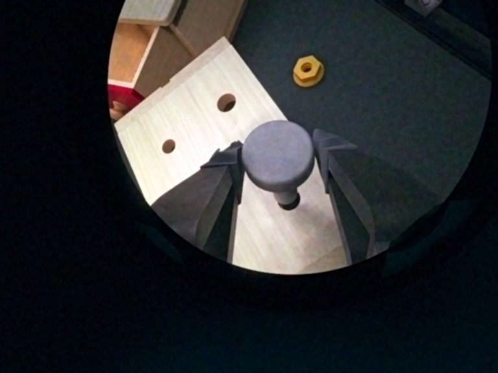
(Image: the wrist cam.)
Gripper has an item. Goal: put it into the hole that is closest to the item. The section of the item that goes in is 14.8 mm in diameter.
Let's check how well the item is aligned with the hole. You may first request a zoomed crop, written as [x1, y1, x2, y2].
[220, 150, 330, 260]
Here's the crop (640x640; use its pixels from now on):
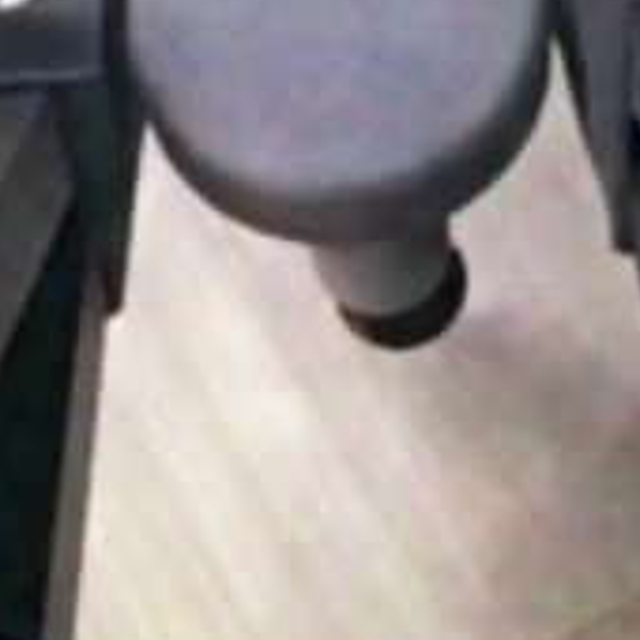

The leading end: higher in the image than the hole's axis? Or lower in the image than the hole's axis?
Lower

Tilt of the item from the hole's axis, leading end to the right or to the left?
Left

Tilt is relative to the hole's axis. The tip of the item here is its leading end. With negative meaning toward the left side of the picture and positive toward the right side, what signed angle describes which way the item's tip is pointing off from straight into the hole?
-11°

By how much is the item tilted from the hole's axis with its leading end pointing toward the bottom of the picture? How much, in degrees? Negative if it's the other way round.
7

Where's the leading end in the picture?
(380,251)

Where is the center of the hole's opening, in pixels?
(399,283)

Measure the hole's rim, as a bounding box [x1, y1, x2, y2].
[334, 217, 467, 349]

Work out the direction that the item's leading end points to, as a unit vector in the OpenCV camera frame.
[0.17, 0.38, 0.91]

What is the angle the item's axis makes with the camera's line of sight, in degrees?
21

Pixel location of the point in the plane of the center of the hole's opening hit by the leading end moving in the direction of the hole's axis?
(422,290)

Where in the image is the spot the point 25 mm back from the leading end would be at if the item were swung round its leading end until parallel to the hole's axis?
(313,187)

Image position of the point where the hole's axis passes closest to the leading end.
(356,243)
